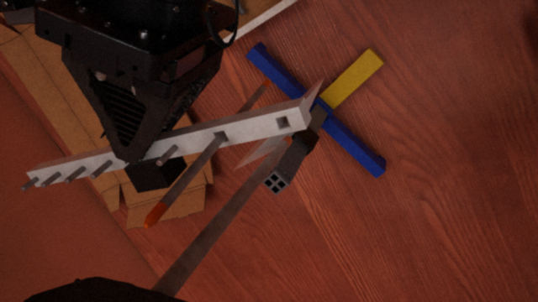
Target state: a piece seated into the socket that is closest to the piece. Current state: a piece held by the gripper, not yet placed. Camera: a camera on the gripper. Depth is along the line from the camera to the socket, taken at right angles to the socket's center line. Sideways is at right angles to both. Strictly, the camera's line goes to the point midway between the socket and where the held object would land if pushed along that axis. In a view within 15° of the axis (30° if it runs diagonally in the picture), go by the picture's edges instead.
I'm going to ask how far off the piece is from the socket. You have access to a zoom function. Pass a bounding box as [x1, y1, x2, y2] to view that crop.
[230, 90, 330, 190]
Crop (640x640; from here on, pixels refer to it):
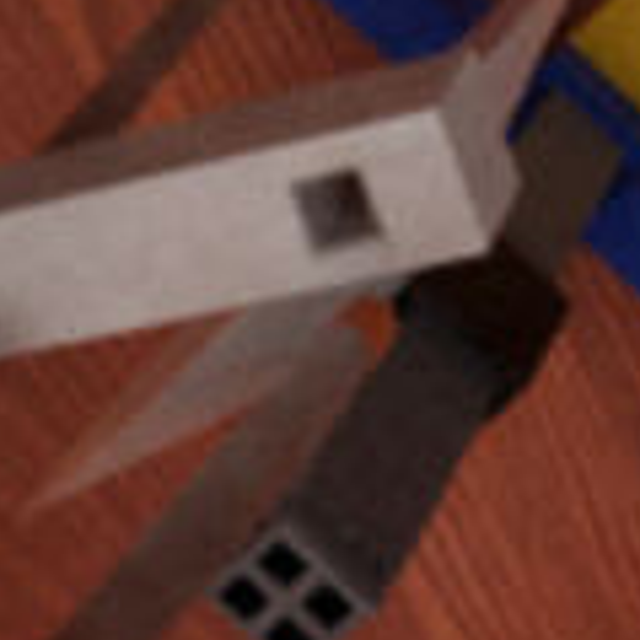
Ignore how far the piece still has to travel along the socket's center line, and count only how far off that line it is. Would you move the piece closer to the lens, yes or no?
Yes
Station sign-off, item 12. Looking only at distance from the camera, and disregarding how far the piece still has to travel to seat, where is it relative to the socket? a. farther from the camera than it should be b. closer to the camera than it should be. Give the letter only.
a
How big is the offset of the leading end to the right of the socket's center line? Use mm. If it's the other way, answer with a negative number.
8
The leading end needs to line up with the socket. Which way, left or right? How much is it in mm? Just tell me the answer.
left, 8 mm
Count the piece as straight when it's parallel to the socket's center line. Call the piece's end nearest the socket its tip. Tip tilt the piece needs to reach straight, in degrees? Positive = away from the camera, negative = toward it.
-11.5°
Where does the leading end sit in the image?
(377,312)
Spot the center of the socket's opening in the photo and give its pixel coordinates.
(333,212)
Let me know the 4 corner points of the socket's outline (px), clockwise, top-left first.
(288,187), (355,170), (379,236), (313,252)
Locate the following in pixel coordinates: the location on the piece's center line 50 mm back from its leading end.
(227,495)
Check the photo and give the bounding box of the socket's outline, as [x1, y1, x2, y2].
[288, 170, 379, 252]
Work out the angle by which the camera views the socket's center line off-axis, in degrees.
28.7°
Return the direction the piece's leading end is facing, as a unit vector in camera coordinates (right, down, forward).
[0.25, -0.28, 0.93]
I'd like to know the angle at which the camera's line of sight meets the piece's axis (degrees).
18.7°
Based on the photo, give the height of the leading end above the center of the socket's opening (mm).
2 mm
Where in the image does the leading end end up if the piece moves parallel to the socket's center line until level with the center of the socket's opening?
(384,299)
